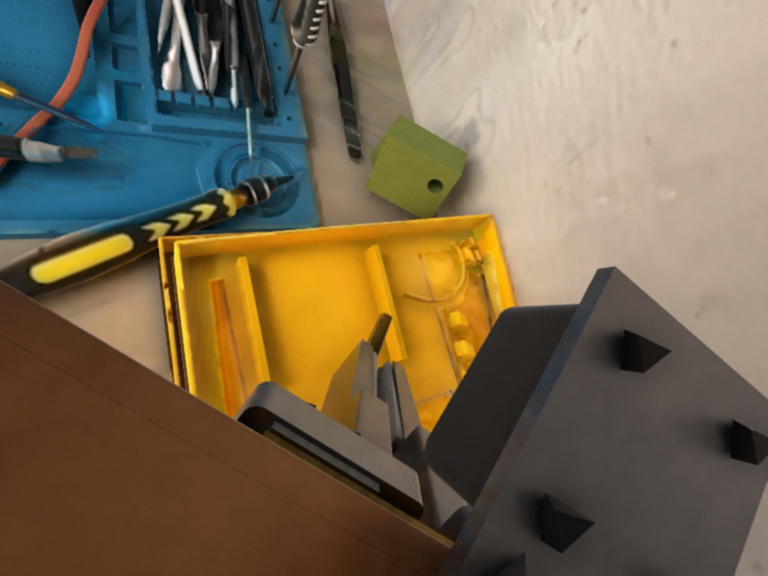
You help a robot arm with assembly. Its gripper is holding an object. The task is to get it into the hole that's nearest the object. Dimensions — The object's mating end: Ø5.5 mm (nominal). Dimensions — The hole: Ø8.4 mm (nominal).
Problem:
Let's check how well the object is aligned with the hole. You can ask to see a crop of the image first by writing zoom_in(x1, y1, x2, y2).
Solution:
zoom_in(250, 80, 570, 400)
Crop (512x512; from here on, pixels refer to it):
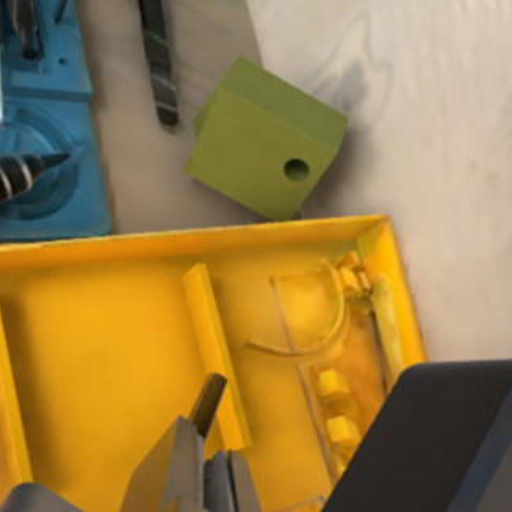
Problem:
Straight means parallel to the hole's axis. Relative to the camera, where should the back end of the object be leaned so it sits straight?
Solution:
Toward the camera
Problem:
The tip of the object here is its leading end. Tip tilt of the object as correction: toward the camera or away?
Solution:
As correction, the tip should be tilted 14° away from the camera.
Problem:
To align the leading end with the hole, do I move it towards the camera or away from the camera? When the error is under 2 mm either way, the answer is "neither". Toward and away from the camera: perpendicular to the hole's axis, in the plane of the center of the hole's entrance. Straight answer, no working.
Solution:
away
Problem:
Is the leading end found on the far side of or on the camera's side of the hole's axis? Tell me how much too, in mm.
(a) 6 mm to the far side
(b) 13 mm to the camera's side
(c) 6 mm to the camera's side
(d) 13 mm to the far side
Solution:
c
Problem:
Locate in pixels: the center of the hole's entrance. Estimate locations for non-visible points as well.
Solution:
(296, 170)
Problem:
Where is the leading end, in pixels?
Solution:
(218, 376)
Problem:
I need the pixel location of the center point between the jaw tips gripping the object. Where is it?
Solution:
(189, 469)
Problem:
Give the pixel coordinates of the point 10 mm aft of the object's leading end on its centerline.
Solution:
(202, 416)
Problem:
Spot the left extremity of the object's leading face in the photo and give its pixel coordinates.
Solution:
(209, 372)
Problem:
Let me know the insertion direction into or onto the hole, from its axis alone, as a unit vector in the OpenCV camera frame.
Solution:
[0.29, -0.73, 0.62]
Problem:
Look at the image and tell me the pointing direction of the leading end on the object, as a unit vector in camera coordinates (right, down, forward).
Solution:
[0.37, -0.83, 0.42]
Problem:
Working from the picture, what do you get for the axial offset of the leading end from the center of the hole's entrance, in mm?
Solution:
90 mm
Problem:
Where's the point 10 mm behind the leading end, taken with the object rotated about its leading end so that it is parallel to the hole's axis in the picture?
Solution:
(205, 412)
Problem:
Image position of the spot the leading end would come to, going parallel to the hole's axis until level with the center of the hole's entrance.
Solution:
(301, 155)
